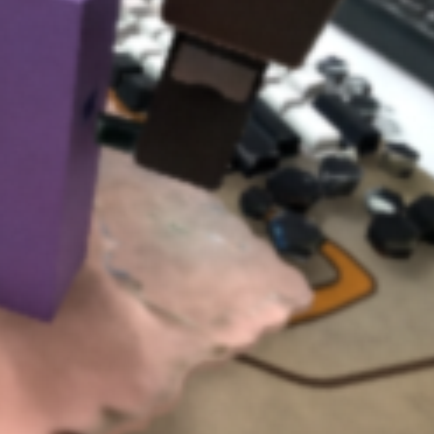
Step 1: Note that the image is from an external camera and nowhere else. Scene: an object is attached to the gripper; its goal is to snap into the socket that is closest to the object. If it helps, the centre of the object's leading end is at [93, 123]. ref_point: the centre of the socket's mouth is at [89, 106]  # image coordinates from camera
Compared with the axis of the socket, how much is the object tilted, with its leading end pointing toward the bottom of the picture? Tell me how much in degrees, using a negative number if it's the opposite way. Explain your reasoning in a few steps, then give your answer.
Leading end at [93, 123]
10 mm back along its center line: [132, 136]
If it were straight, that would be at [132, 135]
The difference has a component of 1.1 px toward the bottom of the picture
At about 4.05 px/mm, that's 1.1 / 4.05 = 0.3 mm
Its back end leans asin(0.3 / 10) = 2° that way, so its leading end points toward the top of the picture
So: -2
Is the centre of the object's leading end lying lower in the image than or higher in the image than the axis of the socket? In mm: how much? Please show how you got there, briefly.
Leading end at [93, 123], socket at [89, 106]
Gap along the axis ≈ 1.6 mm
Pushed straight in, it lands at [87, 122]
Its miss has a component of 15.5 px toward the bottom of the picture
Scale that way ≈ 4.07 px/mm
Offset = 15.5 / 4.07 = 3.8 mm
So: 3.8 mm lower
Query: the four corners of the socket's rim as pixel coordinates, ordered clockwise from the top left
[98, 84], [94, 109], [81, 129], [84, 103]
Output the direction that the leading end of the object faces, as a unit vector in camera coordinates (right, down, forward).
[-0.95, -0.31, 0.03]
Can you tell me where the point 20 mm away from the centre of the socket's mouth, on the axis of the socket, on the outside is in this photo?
[167, 129]
